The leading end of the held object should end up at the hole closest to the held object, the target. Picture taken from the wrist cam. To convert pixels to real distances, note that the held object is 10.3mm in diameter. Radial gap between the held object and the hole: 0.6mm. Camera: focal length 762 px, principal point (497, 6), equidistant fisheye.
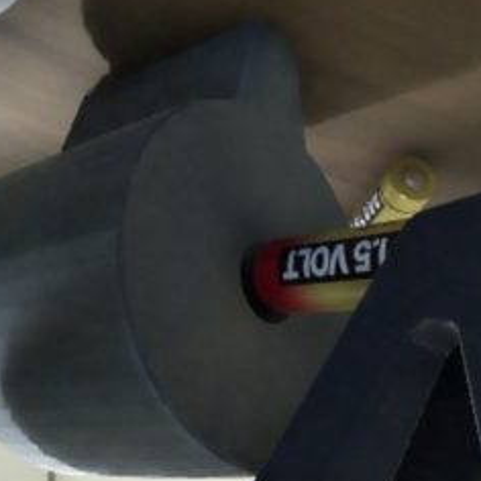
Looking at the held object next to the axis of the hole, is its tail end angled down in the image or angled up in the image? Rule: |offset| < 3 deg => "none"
down

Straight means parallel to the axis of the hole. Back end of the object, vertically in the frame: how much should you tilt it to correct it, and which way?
5°, up

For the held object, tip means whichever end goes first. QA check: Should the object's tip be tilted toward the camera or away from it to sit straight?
The tip should be tilted 13° toward the camera.

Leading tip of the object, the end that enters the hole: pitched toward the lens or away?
Away

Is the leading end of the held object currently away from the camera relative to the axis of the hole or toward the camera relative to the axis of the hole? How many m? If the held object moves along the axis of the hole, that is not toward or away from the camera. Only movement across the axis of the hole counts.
away, 0.0019 m

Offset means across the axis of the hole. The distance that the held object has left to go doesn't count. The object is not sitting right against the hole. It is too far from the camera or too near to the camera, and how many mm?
Too far from the camera, by 1.9 mm.

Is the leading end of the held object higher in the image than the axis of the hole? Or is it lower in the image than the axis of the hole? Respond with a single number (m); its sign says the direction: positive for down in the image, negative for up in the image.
-0.0004

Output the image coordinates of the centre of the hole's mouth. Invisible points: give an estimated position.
(268, 282)

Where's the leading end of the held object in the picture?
(281, 275)

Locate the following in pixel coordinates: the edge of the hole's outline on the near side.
(241, 287)

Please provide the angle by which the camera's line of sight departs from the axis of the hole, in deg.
53 deg

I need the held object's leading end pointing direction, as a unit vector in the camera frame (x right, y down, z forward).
[-0.83, 0.29, 0.48]

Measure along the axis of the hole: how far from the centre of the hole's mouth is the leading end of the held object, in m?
0.0010 m

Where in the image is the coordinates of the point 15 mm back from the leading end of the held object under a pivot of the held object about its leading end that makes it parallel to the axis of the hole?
(375, 253)

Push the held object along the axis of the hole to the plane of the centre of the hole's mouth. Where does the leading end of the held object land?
(275, 277)

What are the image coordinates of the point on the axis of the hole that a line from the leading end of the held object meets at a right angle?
(274, 280)

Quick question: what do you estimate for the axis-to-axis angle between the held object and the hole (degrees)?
14 deg
